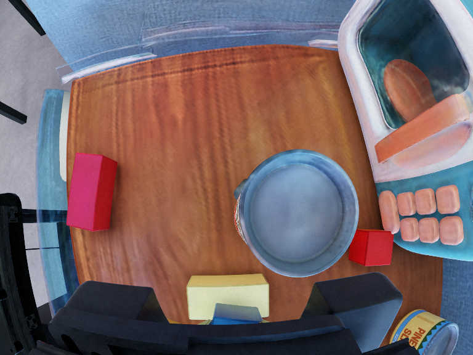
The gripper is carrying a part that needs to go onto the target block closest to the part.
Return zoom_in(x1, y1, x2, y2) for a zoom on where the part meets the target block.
zoom_in(130, 195, 290, 355)
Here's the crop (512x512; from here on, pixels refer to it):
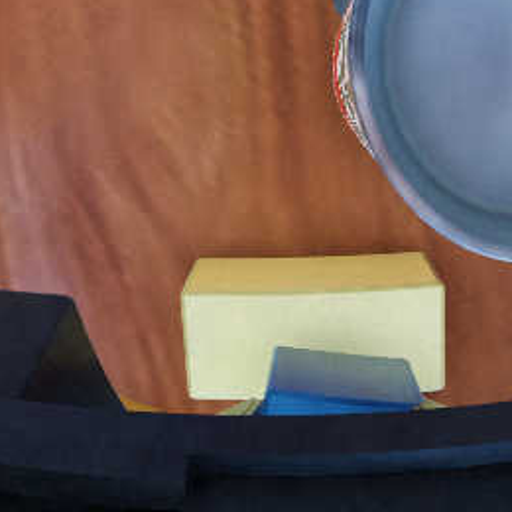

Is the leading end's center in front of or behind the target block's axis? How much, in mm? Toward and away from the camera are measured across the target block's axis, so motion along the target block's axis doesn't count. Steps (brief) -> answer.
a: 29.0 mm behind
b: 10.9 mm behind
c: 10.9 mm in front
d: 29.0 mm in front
Leading end at (333,413), target block at (314,346)
Gap along the axis ≈ 14.5 mm
Pushed straight on, it lands at (331,386)
Its miss has a component of 41.0 px away from the viewer
Scale that way ≈ 3.76 px/mm
Offset = 41.0 / 3.76 = 10.9 mm
So: b

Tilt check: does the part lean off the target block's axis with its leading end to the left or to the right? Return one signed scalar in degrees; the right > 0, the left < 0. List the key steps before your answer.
Leading end at (333,413)
10 mm back along its center line: (334,431)
If it were straight, that would be at (335,434)
The difference has a component of 0.9 px to the left
At about 4.91 px/mm, that's 0.9 / 4.91 = 0.2 mm
Its tail end leans asin(0.2 / 10) = 1° that way, so its leading end points to the right
So: 1

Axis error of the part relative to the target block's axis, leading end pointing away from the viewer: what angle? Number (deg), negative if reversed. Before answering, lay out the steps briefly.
Leading end at (333,413)
10 mm back along its center line: (334,431)
If it were straight, that would be at (335,434)
The difference has a component of 3.0 px toward the viewer
At about 4.02 px/mm, that's 3.0 / 4.02 = 0.7 mm
Its tail end leans asin(0.7 / 10) = 4° that way, so its leading end points away from the viewer
So: 4

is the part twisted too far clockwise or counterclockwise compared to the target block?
clockwise

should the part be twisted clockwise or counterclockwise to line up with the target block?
counterclockwise

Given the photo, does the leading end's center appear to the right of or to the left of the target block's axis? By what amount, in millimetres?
right, 3.2 mm

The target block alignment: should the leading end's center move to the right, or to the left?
left

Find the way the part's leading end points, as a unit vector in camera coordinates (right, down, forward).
[-0.03, 0.21, 0.98]

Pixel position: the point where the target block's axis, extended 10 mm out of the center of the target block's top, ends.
(315,362)

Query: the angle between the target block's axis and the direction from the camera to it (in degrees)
22 degrees

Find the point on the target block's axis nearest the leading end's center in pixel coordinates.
(315,371)
